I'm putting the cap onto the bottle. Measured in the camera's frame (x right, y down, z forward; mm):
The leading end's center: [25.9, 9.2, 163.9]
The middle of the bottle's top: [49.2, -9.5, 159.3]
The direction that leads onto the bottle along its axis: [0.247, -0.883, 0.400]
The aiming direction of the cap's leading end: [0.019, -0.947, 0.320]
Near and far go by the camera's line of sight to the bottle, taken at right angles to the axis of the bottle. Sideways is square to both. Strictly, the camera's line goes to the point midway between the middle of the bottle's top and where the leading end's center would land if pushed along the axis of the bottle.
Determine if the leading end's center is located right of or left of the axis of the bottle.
Left

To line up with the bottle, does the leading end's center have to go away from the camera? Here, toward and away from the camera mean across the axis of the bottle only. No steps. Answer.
No

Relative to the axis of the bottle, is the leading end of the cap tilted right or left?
Left

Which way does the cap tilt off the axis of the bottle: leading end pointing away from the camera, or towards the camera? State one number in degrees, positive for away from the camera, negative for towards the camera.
-8
